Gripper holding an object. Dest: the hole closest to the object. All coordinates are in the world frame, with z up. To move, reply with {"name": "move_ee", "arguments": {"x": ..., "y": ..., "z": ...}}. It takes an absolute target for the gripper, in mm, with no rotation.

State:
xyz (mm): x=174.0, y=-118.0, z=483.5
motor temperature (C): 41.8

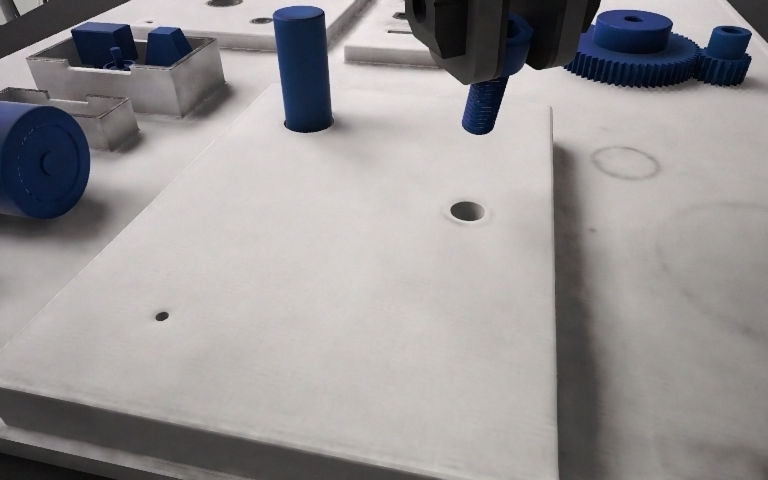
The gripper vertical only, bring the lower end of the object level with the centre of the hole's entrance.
{"name": "move_ee", "arguments": {"x": 174.0, "y": -118.0, "z": 463.3}}
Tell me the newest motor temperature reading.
41.8 C
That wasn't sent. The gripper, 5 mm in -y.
{"name": "move_ee", "arguments": {"x": 174.0, "y": -123.0, "z": 483.5}}
